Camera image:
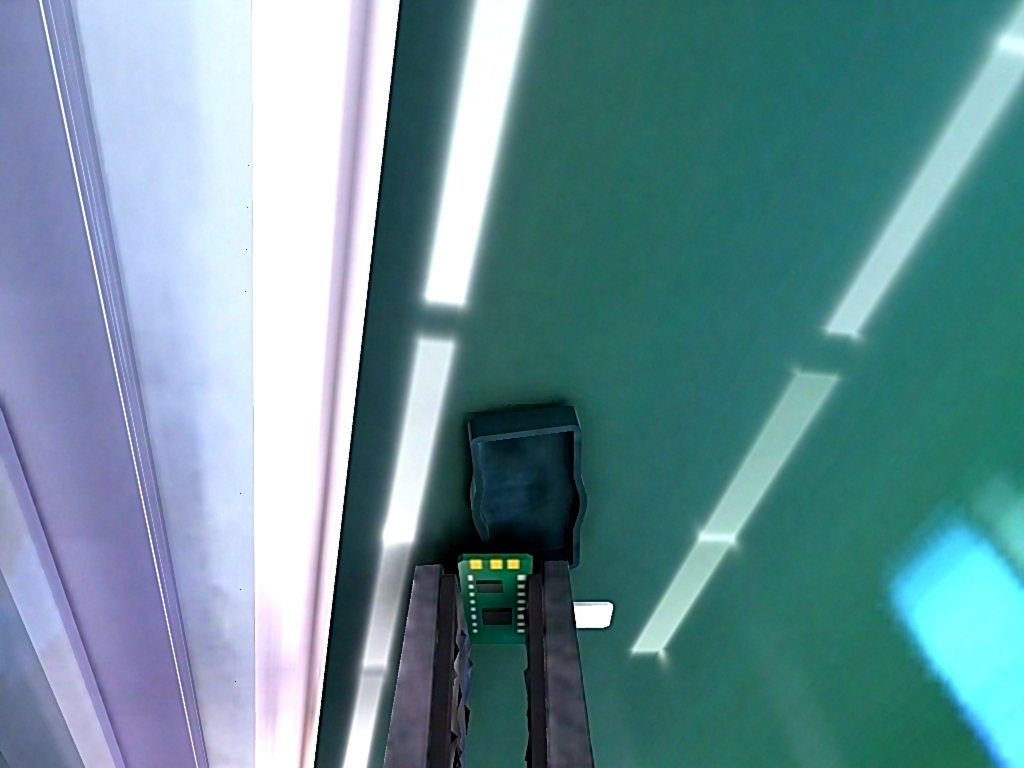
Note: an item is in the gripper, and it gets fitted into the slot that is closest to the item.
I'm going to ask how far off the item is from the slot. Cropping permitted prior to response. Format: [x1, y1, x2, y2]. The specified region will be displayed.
[320, 378, 710, 768]
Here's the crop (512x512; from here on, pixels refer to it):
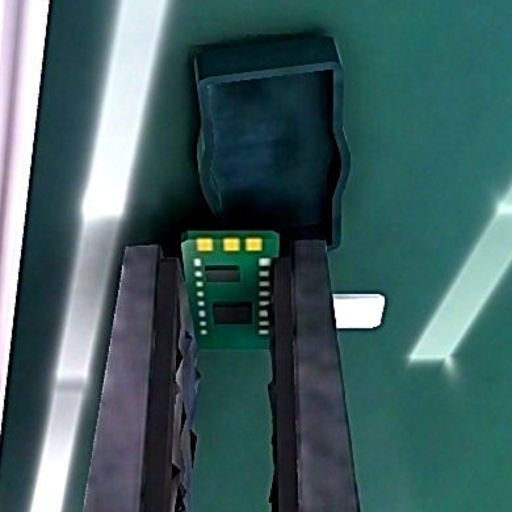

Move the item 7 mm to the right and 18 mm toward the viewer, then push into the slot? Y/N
No. Swing the item's tail end 8.1 deg to the right and 4.9 deg toward the viewer, pivoting on its leading end. Then make that move, and slide it straight in.

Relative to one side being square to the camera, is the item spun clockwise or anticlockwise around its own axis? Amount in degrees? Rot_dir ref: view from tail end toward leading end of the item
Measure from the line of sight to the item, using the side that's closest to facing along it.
anticlockwise, 1.4 deg
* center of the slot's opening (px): (275, 172)
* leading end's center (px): (232, 290)
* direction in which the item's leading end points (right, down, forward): [0.00, -0.73, 0.69]
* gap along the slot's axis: 2 mm
